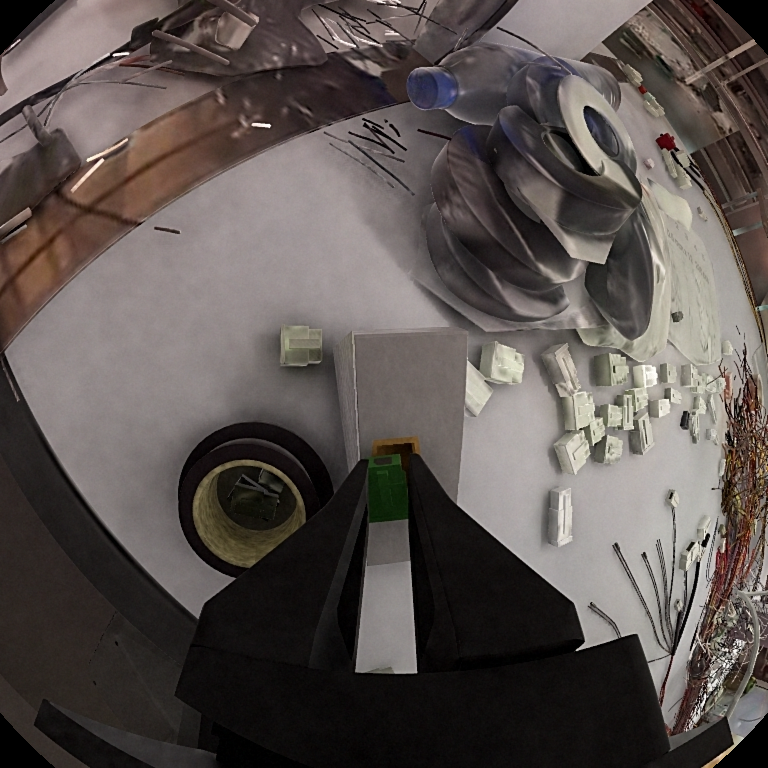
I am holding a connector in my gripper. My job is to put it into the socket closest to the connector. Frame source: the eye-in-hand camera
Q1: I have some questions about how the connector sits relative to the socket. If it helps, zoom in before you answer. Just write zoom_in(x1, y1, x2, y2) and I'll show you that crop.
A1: zoom_in(320, 410, 460, 550)
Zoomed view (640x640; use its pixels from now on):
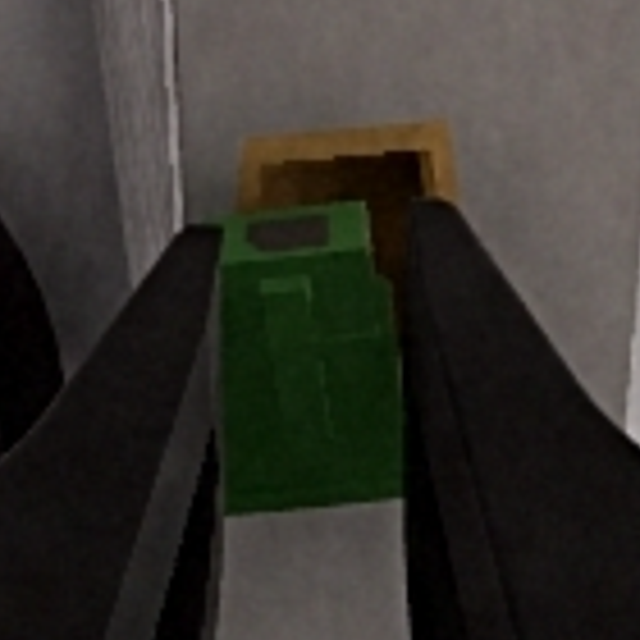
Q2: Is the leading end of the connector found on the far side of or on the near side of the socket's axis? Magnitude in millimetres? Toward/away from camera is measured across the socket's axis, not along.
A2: 1.0 mm to the far side
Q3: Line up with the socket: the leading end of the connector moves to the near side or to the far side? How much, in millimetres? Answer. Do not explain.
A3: 1.0 mm to the near side
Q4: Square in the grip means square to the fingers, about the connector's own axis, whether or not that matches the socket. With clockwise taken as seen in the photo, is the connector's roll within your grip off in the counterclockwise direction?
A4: Yes
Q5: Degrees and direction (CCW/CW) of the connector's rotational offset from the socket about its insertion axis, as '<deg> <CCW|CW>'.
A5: 7 CCW
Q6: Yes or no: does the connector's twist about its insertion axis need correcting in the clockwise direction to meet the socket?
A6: Yes
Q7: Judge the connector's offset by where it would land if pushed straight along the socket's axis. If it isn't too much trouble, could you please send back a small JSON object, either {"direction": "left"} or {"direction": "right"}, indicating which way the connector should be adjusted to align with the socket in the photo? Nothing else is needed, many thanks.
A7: {"direction": "right"}
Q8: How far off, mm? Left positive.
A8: 4.4 mm
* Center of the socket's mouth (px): [348, 282]
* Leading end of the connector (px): [302, 326]
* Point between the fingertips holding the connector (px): [314, 276]
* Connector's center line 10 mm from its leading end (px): [300, 399]
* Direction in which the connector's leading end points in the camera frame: [0.02, -0.26, 0.96]
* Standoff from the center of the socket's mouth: 2.3 mm
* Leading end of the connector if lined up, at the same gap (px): [353, 297]
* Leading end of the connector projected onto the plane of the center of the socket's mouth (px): [297, 310]
